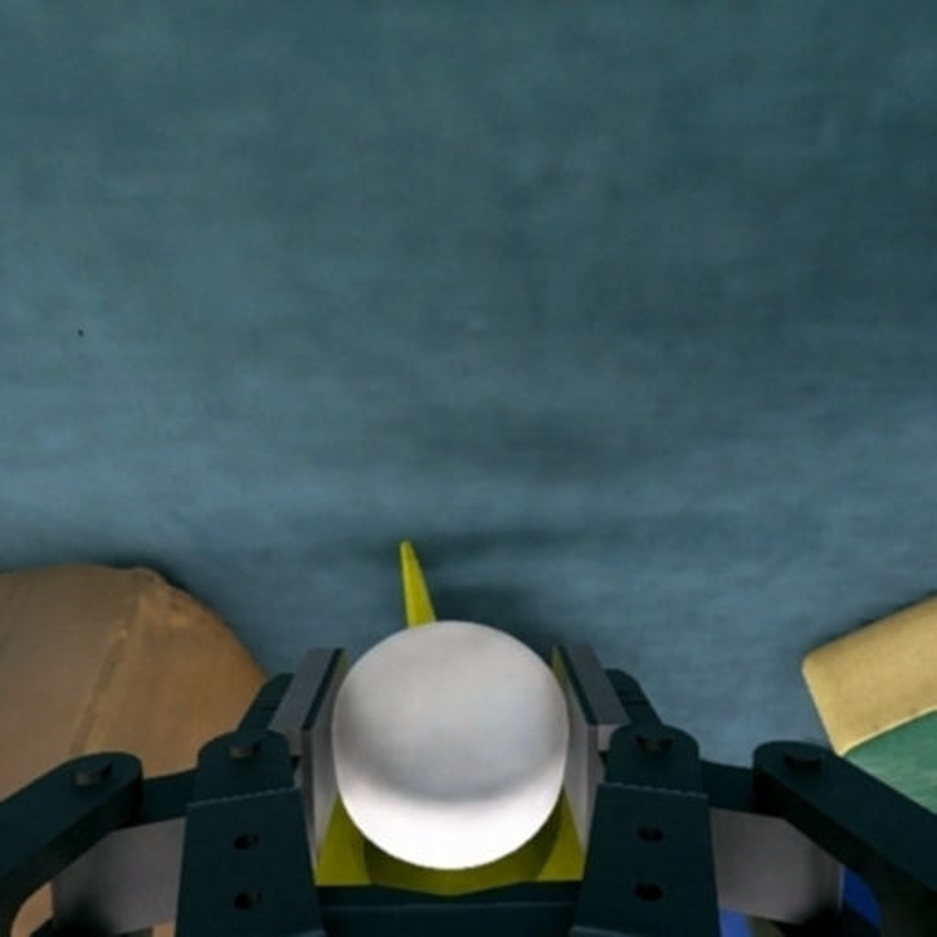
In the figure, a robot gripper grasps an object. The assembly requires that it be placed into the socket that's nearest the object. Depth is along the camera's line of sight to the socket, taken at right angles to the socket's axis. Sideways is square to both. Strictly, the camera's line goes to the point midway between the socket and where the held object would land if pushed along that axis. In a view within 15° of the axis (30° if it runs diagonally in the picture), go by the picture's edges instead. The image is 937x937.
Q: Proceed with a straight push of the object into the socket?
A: Not yet. Swing the object's tail end 14 degrees left, pivoting on its leading end. Shift the object 4 mm left and 1 mm closer to the camera. Then slide it straight in.
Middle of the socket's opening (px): (453, 805)
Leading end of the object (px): (450, 754)
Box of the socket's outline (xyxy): [349, 706, 562, 925]
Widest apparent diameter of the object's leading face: 228 px
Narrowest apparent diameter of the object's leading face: 206 px
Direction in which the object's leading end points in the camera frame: [-0.02, 0.78, 0.62]
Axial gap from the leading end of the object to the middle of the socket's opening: 15 mm
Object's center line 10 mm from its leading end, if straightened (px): (437, 726)
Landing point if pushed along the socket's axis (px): (468, 792)
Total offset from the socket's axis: 4 mm
